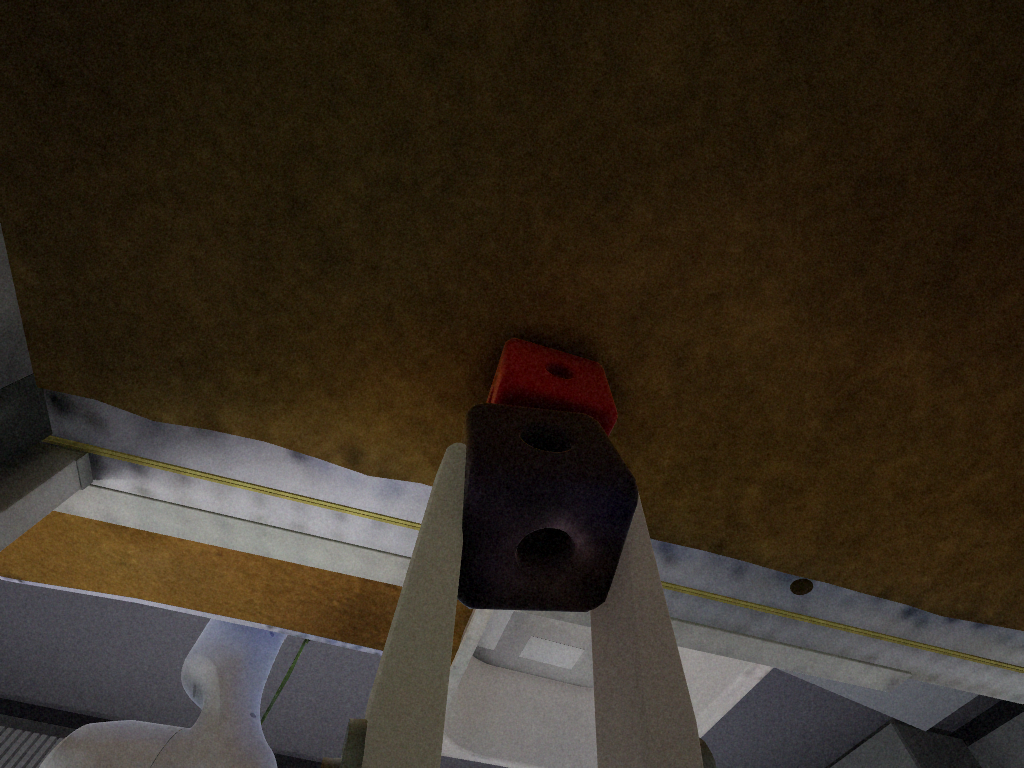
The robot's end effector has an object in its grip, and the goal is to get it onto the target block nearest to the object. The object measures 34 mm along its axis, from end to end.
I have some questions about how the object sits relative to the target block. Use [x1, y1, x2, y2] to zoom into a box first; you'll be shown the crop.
[430, 330, 700, 600]
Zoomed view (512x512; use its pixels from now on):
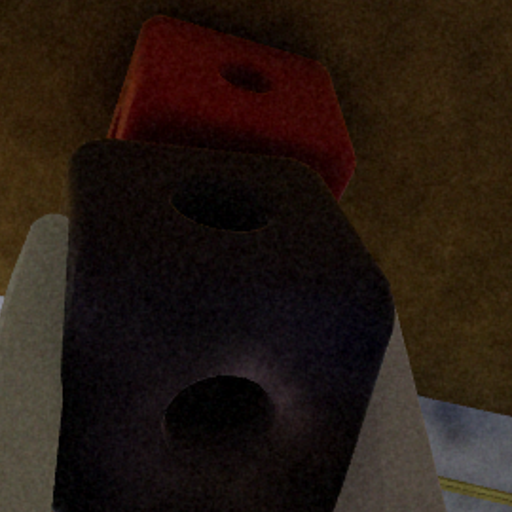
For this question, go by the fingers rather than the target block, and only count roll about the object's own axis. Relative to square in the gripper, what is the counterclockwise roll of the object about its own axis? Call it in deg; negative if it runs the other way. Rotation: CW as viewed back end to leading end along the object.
5
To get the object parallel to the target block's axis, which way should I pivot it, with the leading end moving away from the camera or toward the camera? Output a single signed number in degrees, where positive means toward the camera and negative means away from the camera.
6
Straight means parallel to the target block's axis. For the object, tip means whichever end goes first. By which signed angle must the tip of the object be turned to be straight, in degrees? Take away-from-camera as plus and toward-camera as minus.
-6°
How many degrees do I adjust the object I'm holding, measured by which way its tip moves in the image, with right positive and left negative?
10°
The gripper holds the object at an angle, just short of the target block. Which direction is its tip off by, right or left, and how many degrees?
Left, 10 degrees
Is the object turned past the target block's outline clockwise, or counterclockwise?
counterclockwise
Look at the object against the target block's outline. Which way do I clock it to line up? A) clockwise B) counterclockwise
A
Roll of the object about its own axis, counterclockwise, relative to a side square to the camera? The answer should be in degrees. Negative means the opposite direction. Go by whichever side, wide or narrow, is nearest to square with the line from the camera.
-23
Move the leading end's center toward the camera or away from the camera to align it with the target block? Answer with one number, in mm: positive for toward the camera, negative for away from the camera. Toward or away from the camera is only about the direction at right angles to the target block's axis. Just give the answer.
0.8
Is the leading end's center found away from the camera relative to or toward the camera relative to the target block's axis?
Away
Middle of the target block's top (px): (212,224)
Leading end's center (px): (173,250)
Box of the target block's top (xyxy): [80, 102, 357, 330]
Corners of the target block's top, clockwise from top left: (137,102), (357,165), (277,330), (80,278)
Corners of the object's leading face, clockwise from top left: (72,129), (313,156), (261,354), (39,339)
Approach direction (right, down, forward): [0.05, -0.47, 0.88]
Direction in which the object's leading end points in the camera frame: [-0.12, -0.38, 0.92]
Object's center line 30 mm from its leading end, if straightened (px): (165,418)
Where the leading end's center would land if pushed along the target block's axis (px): (174,228)
